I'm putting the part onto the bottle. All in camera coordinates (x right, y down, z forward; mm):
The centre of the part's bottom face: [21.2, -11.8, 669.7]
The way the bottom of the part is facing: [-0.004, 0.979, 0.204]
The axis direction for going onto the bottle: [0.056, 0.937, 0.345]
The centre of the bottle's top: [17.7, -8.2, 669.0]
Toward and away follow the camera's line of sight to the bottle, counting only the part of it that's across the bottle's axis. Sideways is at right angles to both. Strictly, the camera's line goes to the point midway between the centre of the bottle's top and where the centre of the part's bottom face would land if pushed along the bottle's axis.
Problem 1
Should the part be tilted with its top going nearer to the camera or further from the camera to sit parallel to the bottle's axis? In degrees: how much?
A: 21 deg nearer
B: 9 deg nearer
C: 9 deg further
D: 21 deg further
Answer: B
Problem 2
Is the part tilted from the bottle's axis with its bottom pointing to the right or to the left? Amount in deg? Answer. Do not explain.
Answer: left, 3 deg
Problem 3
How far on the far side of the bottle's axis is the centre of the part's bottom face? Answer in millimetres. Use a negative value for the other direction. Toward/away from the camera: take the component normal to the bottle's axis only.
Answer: 2.0
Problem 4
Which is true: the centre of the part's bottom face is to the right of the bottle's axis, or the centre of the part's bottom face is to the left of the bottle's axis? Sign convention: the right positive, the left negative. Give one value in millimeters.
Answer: 3.6
